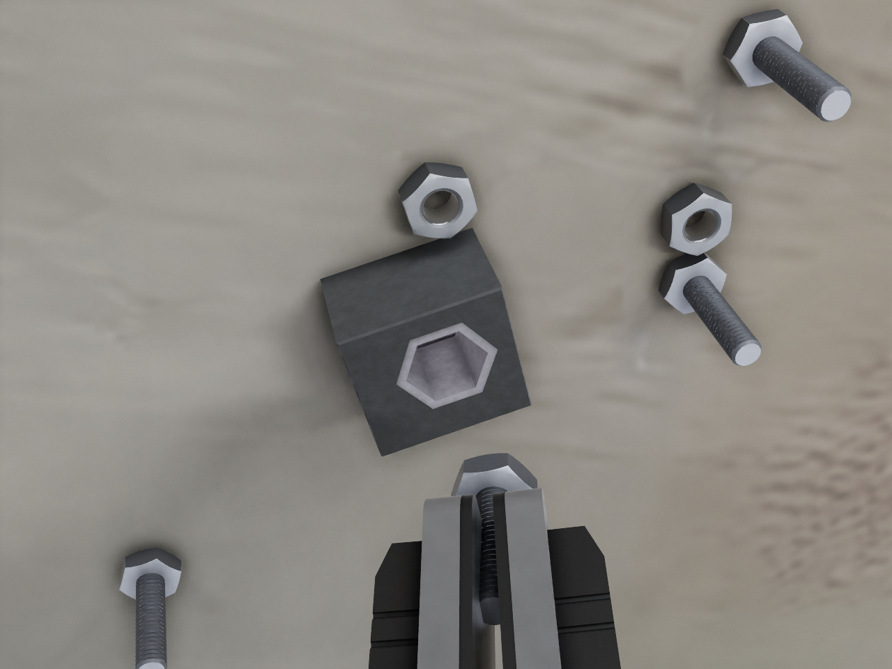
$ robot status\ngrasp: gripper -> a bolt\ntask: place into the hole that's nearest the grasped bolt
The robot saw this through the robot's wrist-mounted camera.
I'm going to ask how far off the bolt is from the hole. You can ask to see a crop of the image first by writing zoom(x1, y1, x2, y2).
zoom(250, 189, 730, 669)
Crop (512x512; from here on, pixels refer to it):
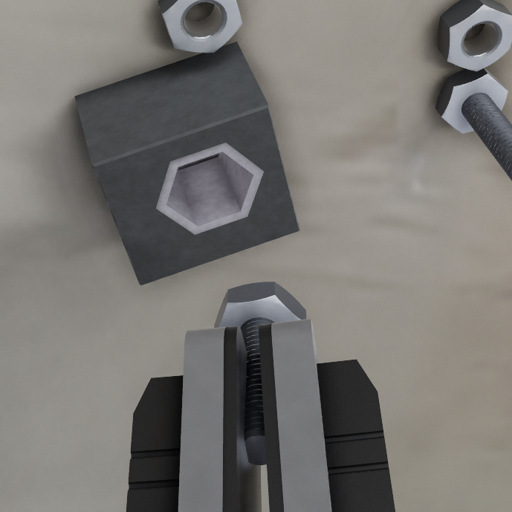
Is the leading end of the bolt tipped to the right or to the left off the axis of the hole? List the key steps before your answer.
Leading end at (259, 315)
20 mm back along its center line: (259, 413)
If it were straight, that would be at (300, 422)
The difference has a component of 34.9 px to the left
At about 7.79 px/mm, that's 34.9 / 7.79 = 4.5 mm
Its back end leans asin(4.5 / 20) = 13° that way, so its leading end points to the right
So: right
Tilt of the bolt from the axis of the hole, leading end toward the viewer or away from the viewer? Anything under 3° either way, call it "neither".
away
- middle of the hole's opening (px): (210, 189)
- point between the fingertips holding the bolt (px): (260, 408)
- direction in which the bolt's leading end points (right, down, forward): [0.04, -0.50, 0.86]
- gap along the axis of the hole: 30.2 mm
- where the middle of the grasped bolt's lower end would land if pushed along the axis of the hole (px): (211, 188)
